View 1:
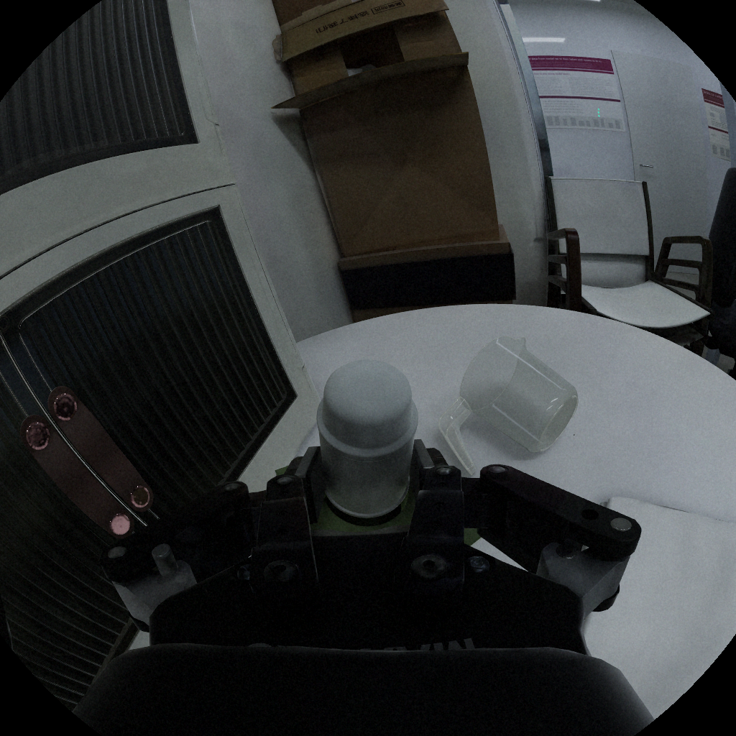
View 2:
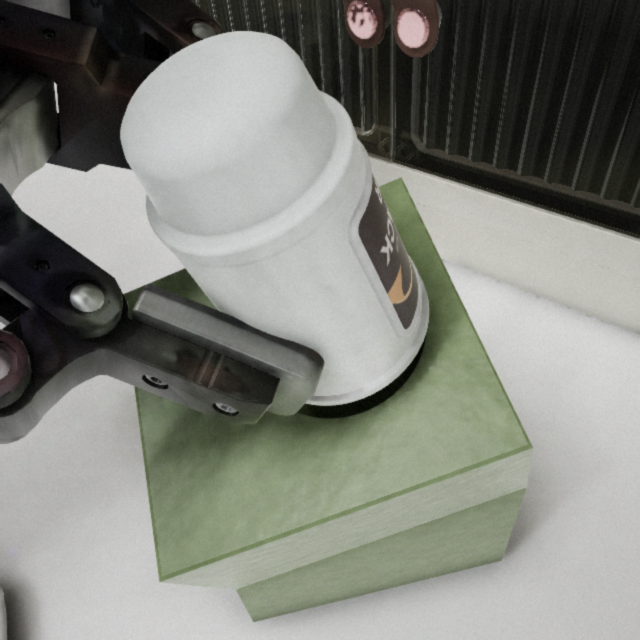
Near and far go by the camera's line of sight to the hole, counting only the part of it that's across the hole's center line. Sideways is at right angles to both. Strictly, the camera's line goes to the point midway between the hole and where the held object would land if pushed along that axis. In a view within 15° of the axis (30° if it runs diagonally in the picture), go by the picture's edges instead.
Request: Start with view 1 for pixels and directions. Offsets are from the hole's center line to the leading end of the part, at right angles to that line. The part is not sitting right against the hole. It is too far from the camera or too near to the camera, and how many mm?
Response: Too far from the camera, by 2.1 mm.
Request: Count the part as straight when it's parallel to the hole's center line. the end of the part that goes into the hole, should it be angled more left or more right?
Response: left
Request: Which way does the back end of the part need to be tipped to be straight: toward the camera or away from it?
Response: The back end needs to be tipped away from the camera.
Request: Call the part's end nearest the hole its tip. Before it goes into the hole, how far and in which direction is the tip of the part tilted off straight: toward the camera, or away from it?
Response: 5.9° away from the camera
